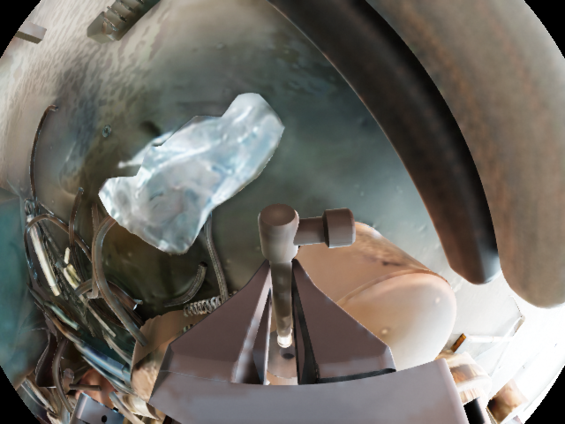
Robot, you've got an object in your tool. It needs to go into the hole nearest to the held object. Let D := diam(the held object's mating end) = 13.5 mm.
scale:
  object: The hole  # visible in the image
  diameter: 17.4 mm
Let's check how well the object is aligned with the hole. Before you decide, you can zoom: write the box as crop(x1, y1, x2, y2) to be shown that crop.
crop(220, 300, 320, 400)
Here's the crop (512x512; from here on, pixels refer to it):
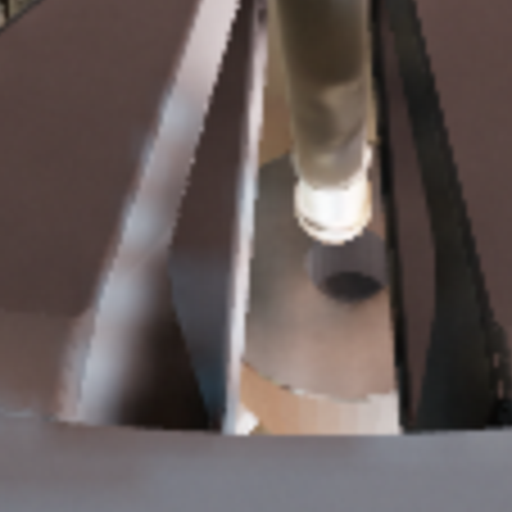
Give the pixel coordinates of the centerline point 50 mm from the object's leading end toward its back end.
[328, 112]
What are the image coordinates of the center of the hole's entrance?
[350, 263]
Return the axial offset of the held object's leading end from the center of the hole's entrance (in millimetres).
25 mm
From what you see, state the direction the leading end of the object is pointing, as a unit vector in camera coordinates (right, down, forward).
[0.03, 0.78, 0.63]
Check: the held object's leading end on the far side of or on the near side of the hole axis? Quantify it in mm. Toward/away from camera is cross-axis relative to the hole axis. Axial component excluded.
0 mm
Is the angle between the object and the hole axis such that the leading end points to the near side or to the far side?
Far side
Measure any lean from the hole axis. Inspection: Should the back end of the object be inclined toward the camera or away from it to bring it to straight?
The back end should be inclined 8.5° away from the camera.
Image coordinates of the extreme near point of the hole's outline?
[350, 302]
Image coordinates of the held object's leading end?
[334, 211]
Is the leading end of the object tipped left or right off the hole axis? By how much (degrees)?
Right, 0.5°
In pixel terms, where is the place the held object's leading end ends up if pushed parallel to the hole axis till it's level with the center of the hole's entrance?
[335, 263]
